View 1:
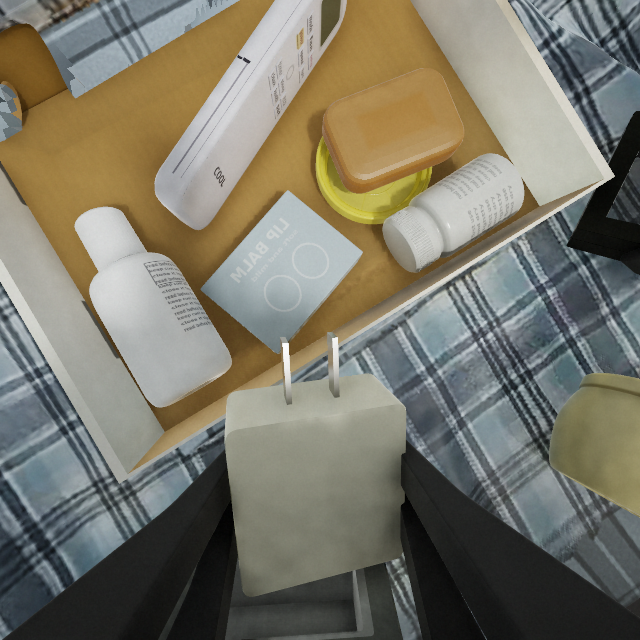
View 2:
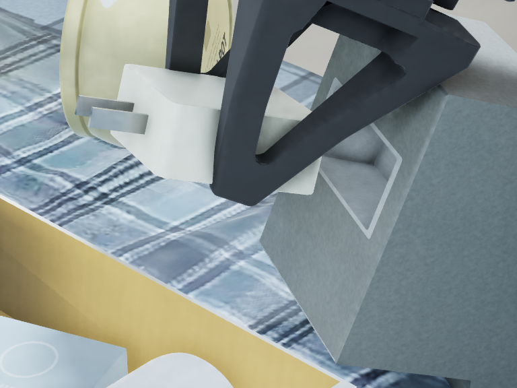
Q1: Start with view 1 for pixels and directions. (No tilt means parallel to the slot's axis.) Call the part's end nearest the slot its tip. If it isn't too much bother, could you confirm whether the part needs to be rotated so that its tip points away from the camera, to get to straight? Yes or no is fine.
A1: Yes

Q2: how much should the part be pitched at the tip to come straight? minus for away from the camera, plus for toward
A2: -3°

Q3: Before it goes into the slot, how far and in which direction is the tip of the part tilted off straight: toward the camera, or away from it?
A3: 3° toward the camera

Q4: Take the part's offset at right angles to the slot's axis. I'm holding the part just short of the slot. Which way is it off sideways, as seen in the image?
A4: Right.

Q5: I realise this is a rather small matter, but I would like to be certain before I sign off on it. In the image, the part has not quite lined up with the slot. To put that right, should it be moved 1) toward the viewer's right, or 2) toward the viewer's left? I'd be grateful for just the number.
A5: 2

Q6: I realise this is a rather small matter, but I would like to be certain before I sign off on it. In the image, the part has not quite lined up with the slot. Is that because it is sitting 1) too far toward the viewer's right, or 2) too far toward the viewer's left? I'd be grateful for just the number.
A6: 1

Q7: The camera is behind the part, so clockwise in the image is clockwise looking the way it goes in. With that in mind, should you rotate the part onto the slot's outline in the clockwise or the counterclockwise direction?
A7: Rotate it in the clockwise direction.

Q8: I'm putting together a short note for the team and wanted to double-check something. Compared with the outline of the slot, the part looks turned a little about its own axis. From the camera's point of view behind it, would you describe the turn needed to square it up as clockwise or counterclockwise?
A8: Clockwise

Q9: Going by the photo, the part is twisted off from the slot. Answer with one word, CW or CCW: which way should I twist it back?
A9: CW

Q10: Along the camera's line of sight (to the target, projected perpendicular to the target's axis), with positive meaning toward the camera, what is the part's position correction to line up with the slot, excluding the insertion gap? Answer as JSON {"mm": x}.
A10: {"mm": 2.1}

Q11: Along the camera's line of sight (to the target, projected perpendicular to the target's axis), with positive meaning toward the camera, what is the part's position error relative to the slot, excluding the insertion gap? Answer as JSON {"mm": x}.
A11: {"mm": -2.1}

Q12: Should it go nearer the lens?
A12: Yes

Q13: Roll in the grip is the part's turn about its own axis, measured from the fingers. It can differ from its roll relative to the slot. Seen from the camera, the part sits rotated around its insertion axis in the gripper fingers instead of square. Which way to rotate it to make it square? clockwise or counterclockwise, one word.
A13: clockwise

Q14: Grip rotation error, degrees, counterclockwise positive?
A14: +12°
